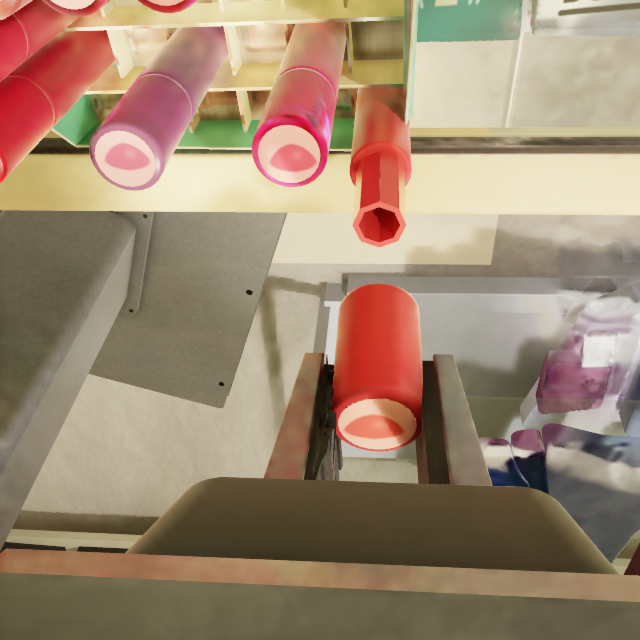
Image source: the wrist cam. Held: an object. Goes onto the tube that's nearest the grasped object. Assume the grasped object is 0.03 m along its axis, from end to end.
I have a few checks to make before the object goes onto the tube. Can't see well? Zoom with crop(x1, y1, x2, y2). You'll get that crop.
crop(200, 130, 510, 440)
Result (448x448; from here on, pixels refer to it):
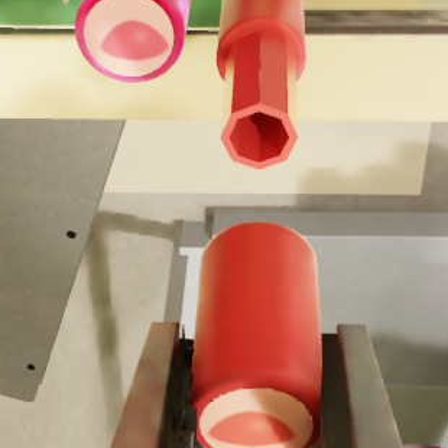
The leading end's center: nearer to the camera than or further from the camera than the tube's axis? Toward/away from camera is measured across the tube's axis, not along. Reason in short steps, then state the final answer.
Leading end at [258, 265], tube at [258, 137]
Gap along the axis ≈ 28.9 mm
Pushed straight on, it lands at [260, 155]
Its miss has a component of 17.6 px further from the camera
Scale that way ≈ 5.04 px/mm
Offset = 17.6 / 5.04 = 3.5 mm
Final answer: further
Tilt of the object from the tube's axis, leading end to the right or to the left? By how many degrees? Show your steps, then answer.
Leading end at [258, 265]
30 mm back along its center line: [255, 425]
If it were straight, that would be at [255, 423]
The difference has a component of 0.8 px to the right
At about 8.24 px/mm, that's 0.8 / 8.24 = 0.1 mm
Its back end leans asin(0.1 / 30) = 0° that way
Final answer: 0 degrees
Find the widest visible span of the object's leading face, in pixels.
117 px
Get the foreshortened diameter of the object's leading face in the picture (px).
88 px
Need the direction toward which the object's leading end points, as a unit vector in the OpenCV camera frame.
[0.08, -0.66, 0.75]
